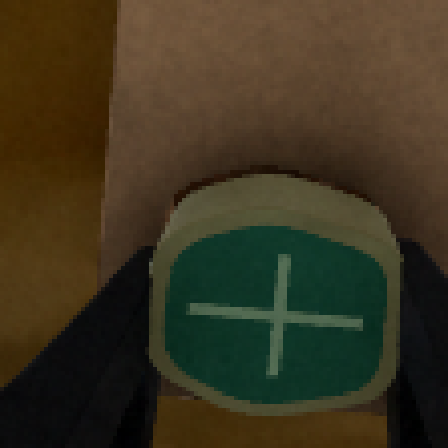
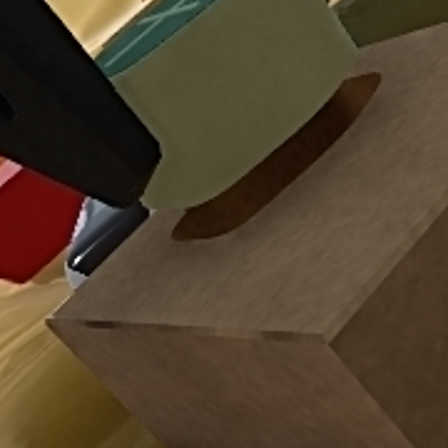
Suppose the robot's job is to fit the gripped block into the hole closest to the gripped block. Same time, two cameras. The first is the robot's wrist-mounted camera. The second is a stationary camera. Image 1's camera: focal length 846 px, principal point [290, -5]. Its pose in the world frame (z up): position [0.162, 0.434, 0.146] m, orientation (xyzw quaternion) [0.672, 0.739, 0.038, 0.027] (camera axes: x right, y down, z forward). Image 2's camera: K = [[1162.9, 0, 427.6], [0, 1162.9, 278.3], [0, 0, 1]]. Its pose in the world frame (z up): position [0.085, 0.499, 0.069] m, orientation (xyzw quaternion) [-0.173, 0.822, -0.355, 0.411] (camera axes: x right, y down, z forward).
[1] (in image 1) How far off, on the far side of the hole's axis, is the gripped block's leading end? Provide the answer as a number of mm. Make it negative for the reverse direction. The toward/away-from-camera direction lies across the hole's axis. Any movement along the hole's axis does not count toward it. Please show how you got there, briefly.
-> Image 1: leading end at [276, 265], hole at [272, 255]
Image 2: leading end at [253, 126], hole at [277, 154]
Let g be the gap along the axis, d the offset away from image 1's camera, and s the offset to the right in image 1
s ≈ 0.6 mm
In image 1 it looks 1.2 mm out along the axis: 0.38 g + 0.92 d - 0.01 s = 1.2
In image 2 it looks 4.4 mm out along the axis: 0.97 g + 0.22 d - 0.13 s = 4.4
Solving: g = 4.8 mm, d = -0.7 mm
Final answer: -0.7
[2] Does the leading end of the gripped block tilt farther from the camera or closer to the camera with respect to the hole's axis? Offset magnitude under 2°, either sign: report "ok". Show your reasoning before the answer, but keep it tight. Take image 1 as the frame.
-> If it were straight, the gripped block would be seen about 23° from end-on
It's seen about 20° from end-on
Its back end leans 23 - 20 = 3° closer to the camera, so its leading end points farther from the camera
Final answer: farther
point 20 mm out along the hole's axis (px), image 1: [270, 324]
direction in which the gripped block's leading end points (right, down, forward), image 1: [-0.01, -0.03, 1.00]
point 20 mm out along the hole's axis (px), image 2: [171, 19]
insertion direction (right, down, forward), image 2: [0.55, 0.73, 0.41]
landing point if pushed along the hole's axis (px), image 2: [277, 156]
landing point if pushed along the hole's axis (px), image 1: [276, 251]
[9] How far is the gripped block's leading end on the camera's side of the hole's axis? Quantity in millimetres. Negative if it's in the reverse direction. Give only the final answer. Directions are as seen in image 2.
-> 0.9
